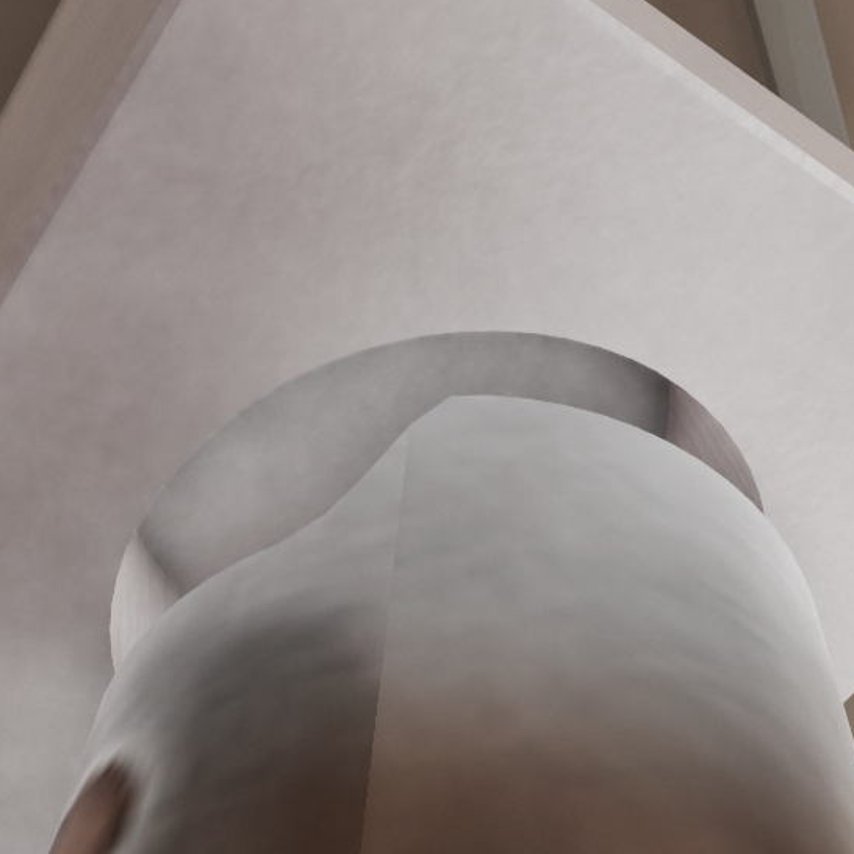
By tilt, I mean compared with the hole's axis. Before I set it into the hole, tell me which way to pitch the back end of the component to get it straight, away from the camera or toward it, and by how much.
Away from the camera by 3°
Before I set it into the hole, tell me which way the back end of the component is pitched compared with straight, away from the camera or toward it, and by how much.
Toward the camera by 3°
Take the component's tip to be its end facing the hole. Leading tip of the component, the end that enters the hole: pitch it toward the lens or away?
Toward the lens
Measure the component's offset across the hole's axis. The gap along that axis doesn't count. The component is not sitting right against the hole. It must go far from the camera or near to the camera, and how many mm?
Far from the camera, by 3.4 mm.
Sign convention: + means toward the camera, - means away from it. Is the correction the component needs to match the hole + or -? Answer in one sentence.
The correction is -.
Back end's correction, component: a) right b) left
a
